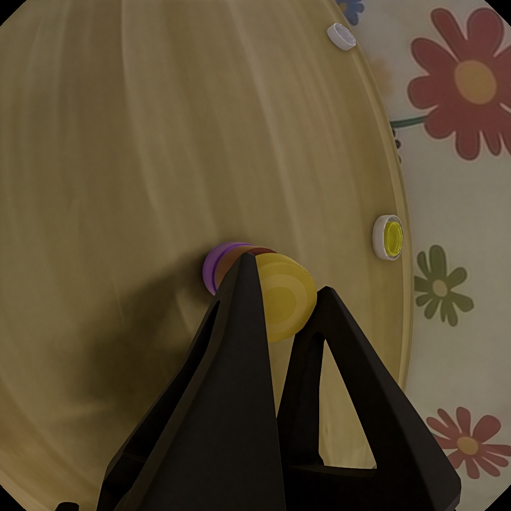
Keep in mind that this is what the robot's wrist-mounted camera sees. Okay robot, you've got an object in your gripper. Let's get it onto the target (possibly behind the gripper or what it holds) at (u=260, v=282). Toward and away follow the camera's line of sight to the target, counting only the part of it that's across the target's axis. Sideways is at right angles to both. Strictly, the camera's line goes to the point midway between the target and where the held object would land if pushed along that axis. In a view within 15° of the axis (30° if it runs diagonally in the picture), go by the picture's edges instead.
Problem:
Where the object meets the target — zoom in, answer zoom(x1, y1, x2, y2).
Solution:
zoom(120, 210, 290, 380)
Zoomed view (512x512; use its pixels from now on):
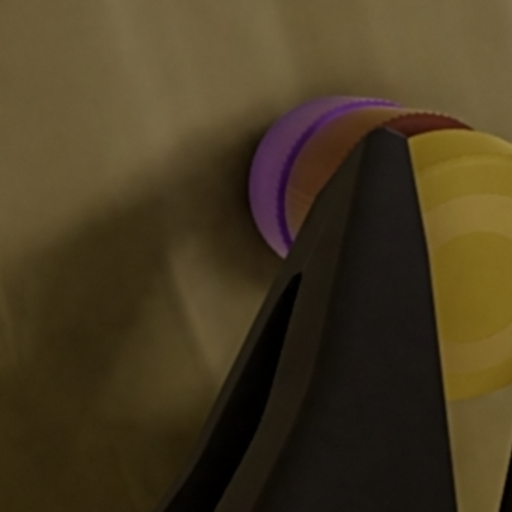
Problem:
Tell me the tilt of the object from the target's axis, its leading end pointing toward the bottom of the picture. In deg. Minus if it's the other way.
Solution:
-14
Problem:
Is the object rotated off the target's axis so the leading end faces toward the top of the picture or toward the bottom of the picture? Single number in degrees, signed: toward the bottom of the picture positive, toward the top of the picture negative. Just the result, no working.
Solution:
-14
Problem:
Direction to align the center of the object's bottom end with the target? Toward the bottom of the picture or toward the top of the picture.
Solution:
up
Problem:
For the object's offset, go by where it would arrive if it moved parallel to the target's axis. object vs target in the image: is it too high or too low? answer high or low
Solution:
low
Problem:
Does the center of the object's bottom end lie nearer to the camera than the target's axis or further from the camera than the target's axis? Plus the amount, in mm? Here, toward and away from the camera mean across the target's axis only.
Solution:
3.9 mm nearer
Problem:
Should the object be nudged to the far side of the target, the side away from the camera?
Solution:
Yes
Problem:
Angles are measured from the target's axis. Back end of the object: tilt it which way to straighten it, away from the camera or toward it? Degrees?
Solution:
Away from the camera, 8°
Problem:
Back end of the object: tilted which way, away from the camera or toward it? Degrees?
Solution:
Toward the camera, 8°
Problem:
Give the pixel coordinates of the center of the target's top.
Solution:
(424, 218)
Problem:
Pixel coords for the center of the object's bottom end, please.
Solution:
(445, 251)
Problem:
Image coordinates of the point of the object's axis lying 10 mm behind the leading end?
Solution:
(472, 287)
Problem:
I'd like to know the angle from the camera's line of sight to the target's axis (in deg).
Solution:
31
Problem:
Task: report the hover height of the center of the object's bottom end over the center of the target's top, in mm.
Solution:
13.8
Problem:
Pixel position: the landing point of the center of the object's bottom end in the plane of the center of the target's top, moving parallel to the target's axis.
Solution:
(393, 228)
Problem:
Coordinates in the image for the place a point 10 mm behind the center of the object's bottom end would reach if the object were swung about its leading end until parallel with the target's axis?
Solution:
(492, 271)
